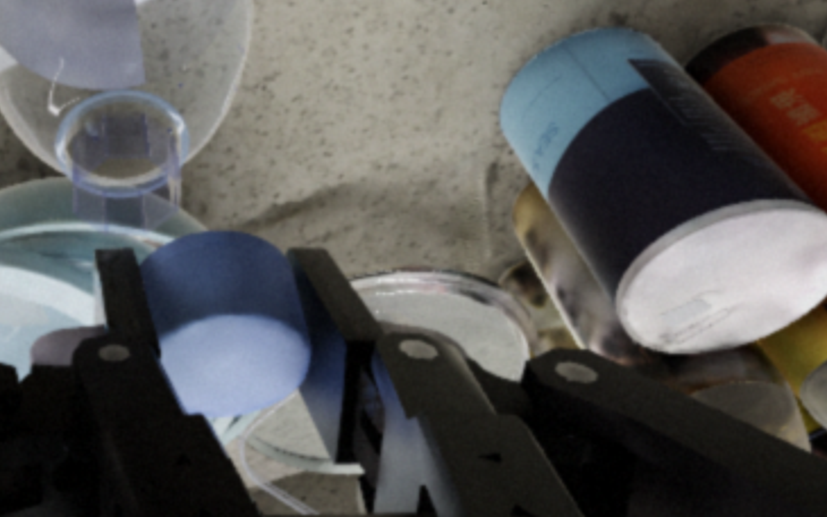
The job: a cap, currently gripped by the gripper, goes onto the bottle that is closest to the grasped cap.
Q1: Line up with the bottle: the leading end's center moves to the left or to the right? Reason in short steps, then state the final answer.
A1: Leading end at (211, 288), bottle at (126, 195)
Gap along the axis ≈ 31.5 mm
Pushed straight on, it lands at (191, 178)
Its miss has a component of 66.6 px to the right
Scale that way ≈ 4.72 px/mm
Offset = 66.6 / 4.72 = 14.1 mm
Answer: Left
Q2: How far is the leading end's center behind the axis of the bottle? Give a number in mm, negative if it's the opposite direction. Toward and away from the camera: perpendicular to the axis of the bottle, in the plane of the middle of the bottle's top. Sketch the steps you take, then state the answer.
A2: Leading end at (211, 288), bottle at (126, 195)
Gap along the axis ≈ 31.5 mm
Pushed straight on, it lands at (191, 178)
Its miss has a component of 8.6 px toward the viewer
Scale that way ≈ 3.57 px/mm
Offset = 8.6 / 3.57 = 2.4 mm
Answer: -2.4
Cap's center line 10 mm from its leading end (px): (218, 330)
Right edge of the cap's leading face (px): (293, 278)
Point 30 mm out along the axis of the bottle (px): (136, 299)
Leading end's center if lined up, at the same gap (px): (136, 305)
